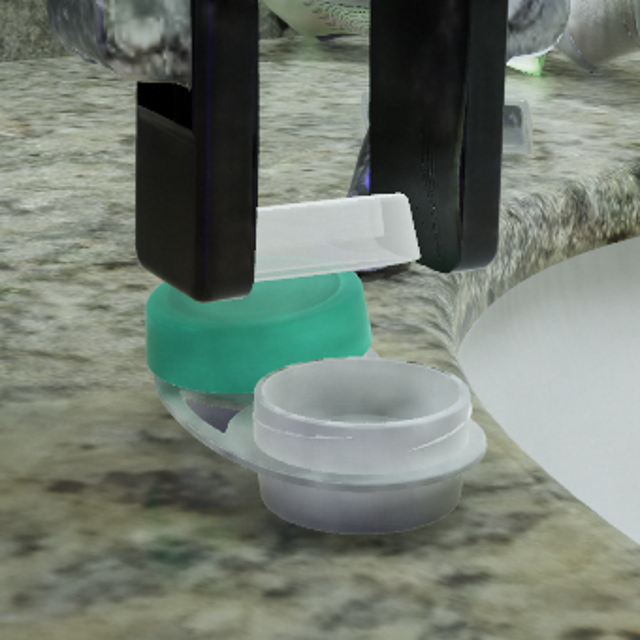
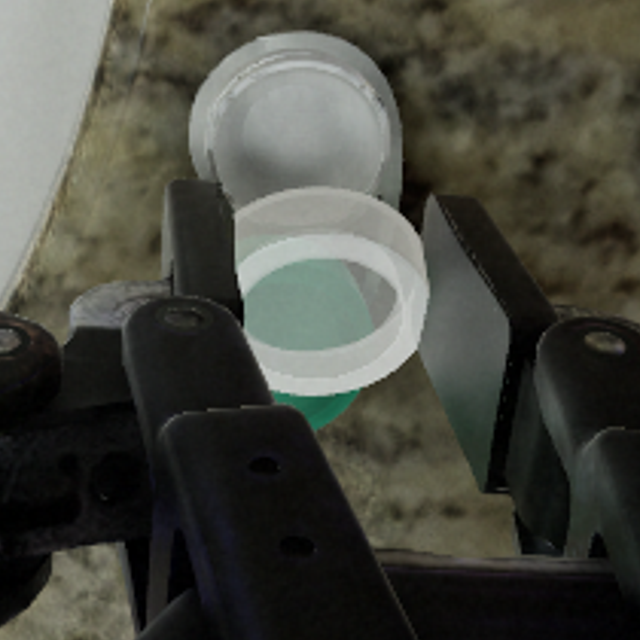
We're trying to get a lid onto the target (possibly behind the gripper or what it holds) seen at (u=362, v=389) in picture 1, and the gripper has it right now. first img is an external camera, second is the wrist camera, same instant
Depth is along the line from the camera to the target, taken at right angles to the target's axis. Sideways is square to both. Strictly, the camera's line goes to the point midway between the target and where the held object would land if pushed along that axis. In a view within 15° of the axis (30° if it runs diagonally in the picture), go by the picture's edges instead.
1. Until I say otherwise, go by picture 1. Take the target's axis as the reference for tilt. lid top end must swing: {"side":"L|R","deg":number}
{"side":"R","deg":7}
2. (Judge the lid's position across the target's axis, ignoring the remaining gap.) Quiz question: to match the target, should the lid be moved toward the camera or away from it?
Toward it
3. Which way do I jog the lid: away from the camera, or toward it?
toward
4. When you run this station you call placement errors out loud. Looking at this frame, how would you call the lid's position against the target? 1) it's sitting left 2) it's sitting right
1
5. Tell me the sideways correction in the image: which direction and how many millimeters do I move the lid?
Right, 8 mm
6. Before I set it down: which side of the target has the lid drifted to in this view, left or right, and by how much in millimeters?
Left, 8 millimeters
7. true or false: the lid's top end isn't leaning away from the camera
false
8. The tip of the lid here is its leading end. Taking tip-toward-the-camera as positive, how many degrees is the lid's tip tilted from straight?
13 degrees
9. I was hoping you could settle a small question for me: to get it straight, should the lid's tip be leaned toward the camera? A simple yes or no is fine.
No
